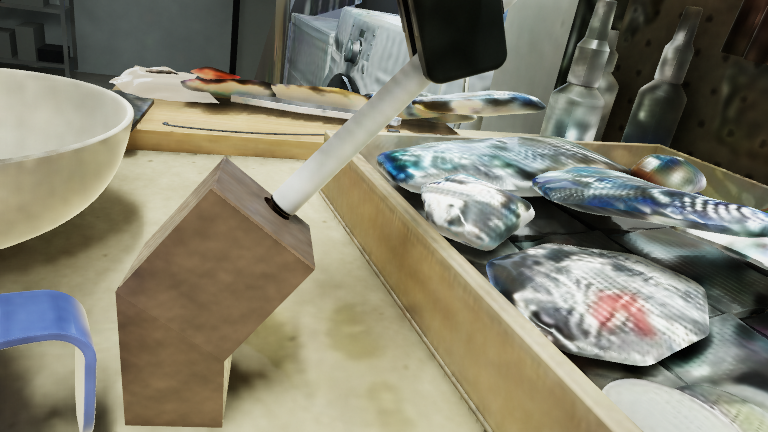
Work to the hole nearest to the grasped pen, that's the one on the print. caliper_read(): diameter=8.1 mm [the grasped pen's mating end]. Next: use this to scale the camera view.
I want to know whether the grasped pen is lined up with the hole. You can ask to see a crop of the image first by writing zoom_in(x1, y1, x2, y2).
zoom_in(250, 140, 370, 260)
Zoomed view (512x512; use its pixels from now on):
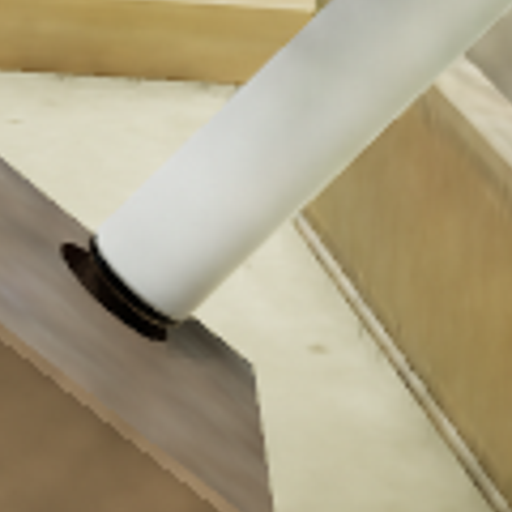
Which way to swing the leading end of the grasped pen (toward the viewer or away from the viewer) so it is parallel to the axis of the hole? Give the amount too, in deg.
0.2° away
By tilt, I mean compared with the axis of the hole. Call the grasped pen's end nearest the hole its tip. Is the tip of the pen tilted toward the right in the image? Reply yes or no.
no
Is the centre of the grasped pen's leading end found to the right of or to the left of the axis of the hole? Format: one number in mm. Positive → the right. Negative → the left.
0.4
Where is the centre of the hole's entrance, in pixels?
(114, 292)
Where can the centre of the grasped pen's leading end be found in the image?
(128, 287)
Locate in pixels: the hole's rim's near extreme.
(101, 305)
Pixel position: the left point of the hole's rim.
(62, 243)
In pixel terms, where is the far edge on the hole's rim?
(126, 279)
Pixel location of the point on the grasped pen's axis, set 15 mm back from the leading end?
(293, 127)
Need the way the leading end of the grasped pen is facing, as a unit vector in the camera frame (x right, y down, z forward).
[-0.73, 0.68, 0.12]
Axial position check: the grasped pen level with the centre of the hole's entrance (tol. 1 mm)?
Yes
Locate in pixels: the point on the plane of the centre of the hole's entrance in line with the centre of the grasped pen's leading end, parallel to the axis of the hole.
(120, 296)
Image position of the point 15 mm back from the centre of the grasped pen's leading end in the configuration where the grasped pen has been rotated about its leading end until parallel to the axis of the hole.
(287, 120)
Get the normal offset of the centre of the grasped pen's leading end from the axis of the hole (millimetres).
0.5
